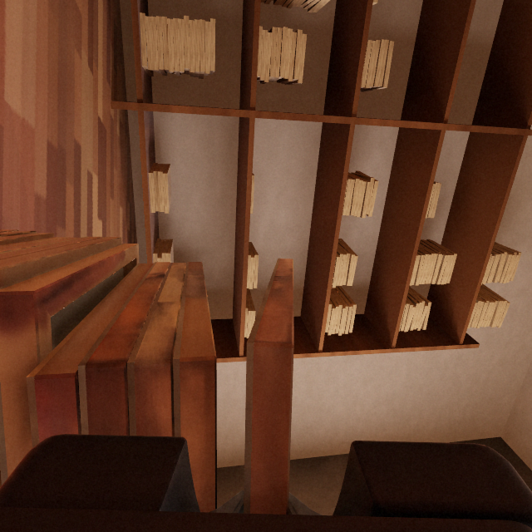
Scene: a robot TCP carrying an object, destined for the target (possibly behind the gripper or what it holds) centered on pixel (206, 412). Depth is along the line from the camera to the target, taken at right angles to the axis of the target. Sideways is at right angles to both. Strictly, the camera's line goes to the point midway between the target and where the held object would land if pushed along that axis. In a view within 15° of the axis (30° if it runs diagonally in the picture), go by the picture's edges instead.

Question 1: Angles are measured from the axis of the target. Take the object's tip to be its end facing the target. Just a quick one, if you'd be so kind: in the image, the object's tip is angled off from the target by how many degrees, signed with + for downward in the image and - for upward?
-8°
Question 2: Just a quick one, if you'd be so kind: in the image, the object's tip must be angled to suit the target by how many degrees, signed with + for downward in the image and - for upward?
+8°
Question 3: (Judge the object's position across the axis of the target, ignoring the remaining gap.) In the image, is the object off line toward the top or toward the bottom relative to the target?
Toward the bottom
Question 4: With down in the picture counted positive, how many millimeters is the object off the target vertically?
1.5 mm
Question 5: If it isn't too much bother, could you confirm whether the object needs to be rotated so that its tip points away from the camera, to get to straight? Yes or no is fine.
No
